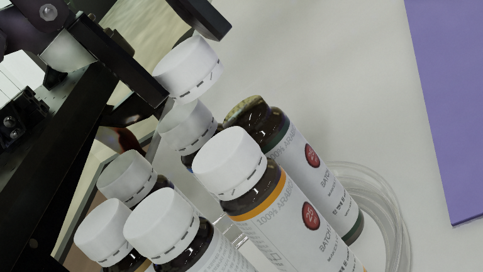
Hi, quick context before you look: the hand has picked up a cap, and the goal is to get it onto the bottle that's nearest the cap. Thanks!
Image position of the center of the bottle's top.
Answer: (242, 111)

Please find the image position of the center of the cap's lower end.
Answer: (200, 84)

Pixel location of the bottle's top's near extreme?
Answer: (248, 119)

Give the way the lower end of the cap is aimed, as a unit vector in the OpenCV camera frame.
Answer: [0.60, 0.71, 0.38]

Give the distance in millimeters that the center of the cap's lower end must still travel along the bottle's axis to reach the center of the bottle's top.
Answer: 20.7 mm

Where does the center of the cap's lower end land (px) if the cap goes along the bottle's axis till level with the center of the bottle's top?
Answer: (236, 126)

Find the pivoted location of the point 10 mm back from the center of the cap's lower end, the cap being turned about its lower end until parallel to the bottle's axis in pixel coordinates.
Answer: (182, 62)

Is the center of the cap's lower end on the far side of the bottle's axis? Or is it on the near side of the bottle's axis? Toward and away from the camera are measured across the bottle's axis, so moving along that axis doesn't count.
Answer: Near side

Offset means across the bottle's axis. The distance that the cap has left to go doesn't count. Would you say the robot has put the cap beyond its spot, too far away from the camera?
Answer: No

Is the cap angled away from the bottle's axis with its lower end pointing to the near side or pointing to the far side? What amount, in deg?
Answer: 1° to the near side
